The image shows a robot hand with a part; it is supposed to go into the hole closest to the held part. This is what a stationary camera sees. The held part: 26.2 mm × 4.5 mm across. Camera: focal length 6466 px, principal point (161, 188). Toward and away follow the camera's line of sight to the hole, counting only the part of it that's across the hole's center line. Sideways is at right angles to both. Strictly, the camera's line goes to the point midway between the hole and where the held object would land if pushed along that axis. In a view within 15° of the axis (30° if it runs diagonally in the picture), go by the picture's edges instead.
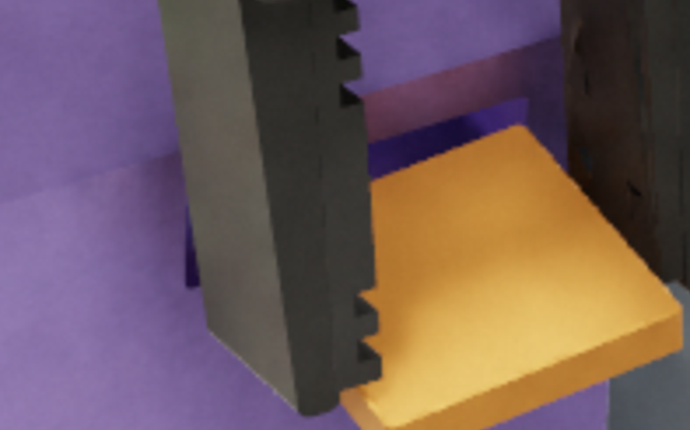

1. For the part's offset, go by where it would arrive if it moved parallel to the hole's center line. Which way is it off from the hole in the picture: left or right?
Right

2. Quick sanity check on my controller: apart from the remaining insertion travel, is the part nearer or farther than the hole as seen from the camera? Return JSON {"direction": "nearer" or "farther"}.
{"direction": "nearer"}

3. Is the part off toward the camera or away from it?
toward

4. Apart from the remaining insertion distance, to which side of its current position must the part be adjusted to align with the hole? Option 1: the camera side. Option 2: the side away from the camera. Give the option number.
2

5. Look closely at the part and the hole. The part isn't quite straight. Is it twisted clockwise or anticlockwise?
anticlockwise

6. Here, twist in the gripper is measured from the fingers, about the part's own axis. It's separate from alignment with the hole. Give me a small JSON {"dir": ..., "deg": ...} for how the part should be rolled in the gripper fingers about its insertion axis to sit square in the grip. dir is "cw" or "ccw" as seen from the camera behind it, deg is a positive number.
{"dir": "cw", "deg": 6}

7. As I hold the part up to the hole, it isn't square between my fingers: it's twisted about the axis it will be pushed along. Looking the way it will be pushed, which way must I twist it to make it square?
Clockwise

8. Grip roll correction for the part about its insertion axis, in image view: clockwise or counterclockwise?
clockwise
